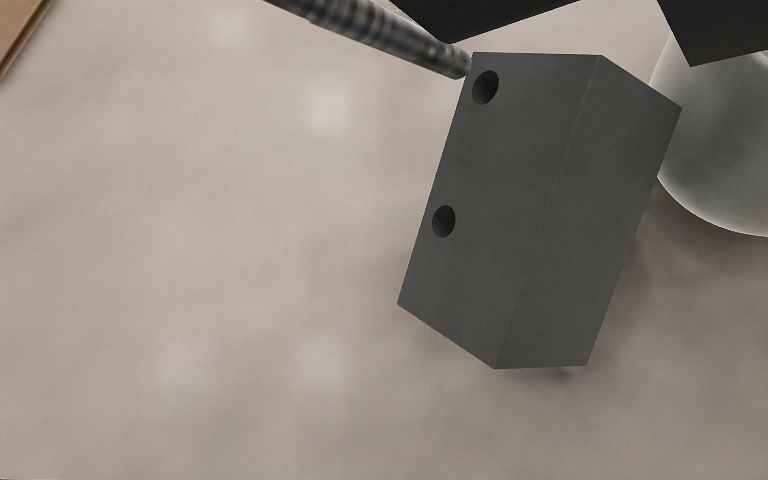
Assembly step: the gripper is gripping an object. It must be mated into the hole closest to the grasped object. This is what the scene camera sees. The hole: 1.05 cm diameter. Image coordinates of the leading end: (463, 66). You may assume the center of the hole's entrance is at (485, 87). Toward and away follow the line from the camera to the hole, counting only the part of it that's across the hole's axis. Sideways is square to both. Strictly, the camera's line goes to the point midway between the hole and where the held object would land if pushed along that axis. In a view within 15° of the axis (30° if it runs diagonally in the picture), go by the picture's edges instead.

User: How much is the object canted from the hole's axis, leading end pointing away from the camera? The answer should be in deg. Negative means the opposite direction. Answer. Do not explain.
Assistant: -2
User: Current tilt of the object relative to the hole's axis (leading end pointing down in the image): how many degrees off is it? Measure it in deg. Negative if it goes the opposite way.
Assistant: -1
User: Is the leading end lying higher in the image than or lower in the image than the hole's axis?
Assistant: higher
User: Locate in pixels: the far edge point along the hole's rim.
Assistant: (474, 82)
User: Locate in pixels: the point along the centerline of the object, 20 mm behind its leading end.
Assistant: (409, 42)
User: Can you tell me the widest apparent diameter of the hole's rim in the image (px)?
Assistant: 37
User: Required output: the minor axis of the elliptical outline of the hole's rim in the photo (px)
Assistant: 24
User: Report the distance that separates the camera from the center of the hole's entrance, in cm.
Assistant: 16.8 cm
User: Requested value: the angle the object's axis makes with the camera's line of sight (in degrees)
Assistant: 52
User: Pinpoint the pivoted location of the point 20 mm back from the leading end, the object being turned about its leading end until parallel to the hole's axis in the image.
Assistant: (411, 41)
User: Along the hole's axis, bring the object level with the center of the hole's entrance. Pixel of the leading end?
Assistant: (488, 79)
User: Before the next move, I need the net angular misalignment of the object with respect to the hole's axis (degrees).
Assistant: 3
